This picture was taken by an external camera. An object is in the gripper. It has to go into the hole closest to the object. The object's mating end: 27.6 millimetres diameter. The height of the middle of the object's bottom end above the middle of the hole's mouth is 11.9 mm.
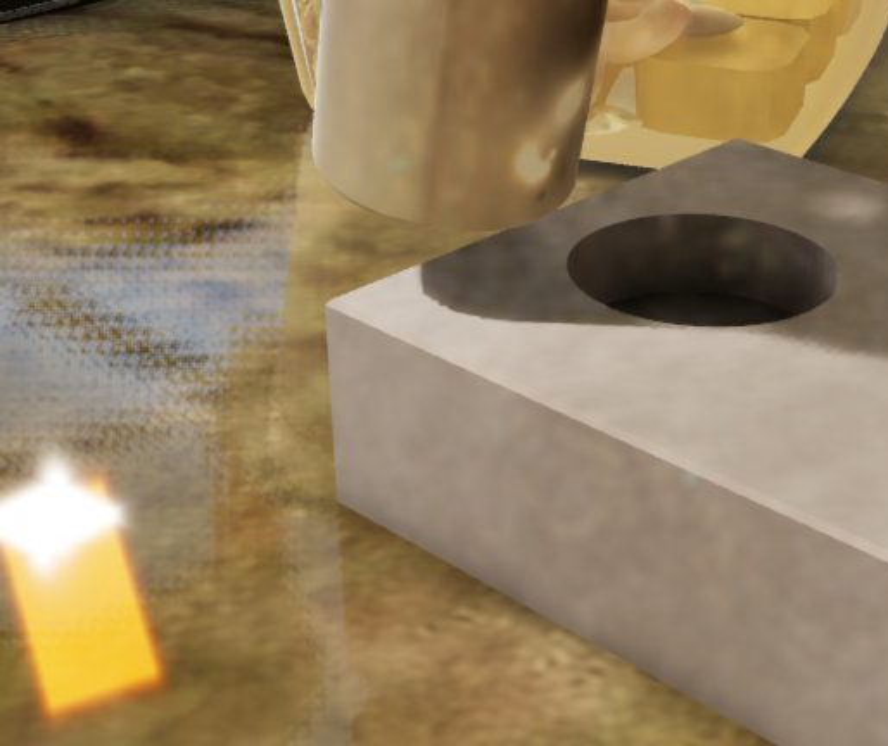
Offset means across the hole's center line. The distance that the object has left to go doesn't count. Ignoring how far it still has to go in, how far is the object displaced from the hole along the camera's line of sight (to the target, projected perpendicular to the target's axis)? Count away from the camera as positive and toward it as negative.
-2.1 mm
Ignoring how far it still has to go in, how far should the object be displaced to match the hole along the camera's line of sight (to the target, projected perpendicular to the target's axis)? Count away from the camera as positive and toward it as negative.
+2.1 mm
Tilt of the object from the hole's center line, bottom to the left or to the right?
left
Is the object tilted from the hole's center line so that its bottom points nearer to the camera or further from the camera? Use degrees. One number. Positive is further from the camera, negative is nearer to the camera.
9
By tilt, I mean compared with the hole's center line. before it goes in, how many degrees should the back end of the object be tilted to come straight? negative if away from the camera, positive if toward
-9°
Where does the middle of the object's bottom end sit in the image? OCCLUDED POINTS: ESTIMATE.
(445, 164)
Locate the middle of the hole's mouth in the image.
(703, 266)
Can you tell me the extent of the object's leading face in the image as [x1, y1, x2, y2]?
[312, 101, 575, 236]
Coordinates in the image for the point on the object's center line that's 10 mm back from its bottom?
(456, 79)
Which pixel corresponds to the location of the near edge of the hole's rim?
(712, 327)
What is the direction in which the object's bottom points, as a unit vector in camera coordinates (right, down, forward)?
[-0.19, 0.79, 0.58]
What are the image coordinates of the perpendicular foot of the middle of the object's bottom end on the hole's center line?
(709, 164)
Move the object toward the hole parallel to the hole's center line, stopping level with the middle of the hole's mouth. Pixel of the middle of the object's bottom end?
(447, 268)
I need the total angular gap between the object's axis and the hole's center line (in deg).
12
